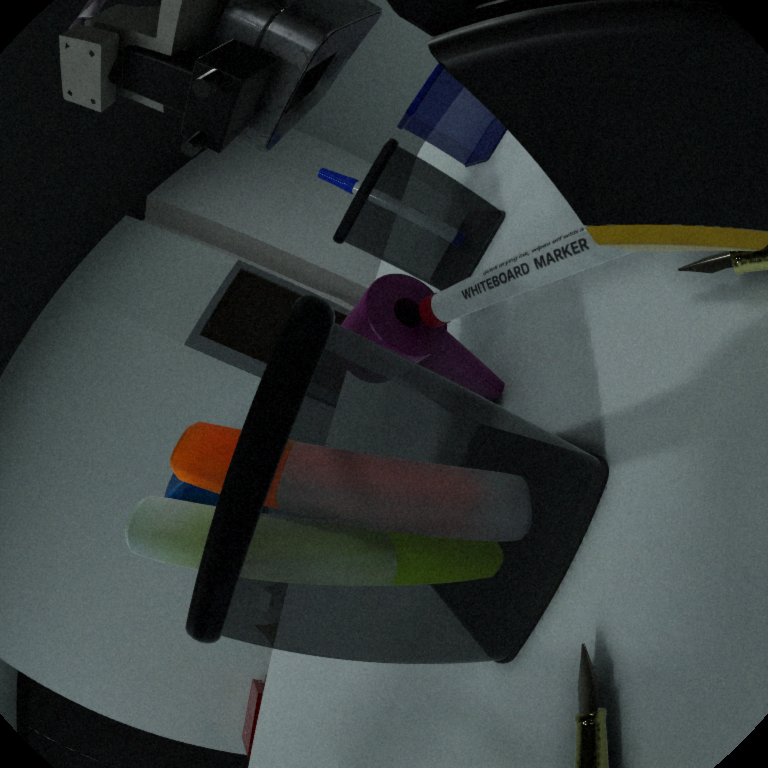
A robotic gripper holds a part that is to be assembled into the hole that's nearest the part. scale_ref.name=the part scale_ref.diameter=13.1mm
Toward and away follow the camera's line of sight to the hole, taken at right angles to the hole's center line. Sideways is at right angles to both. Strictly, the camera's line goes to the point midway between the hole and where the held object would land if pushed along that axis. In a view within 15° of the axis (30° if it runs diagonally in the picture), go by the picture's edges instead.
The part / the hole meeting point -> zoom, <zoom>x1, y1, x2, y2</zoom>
<zoom>350, 220, 500, 370</zoom>
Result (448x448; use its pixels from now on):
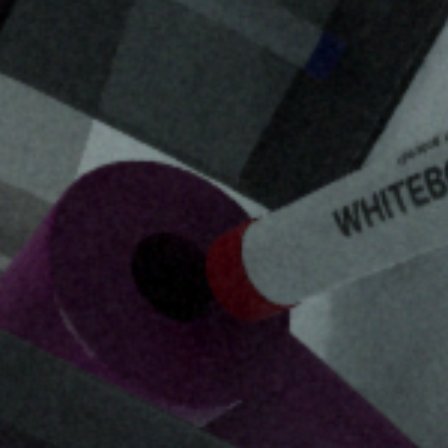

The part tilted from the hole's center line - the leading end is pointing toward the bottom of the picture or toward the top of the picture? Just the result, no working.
up

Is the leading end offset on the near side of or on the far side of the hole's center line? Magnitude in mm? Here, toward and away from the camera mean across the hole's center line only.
far side, 3.7 mm

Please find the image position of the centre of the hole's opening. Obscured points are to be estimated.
(176, 276)

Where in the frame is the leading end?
(241, 277)

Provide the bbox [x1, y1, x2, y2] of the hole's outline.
[131, 232, 219, 321]

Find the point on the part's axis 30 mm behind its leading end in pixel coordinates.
(402, 206)

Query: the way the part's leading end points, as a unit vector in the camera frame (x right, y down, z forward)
[-0.54, 0.13, 0.83]

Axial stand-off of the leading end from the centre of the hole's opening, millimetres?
6.0 mm

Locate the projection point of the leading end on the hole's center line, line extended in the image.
(196, 257)

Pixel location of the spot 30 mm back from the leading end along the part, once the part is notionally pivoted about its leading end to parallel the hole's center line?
(373, 168)

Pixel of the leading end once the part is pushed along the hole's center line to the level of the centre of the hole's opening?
(219, 295)
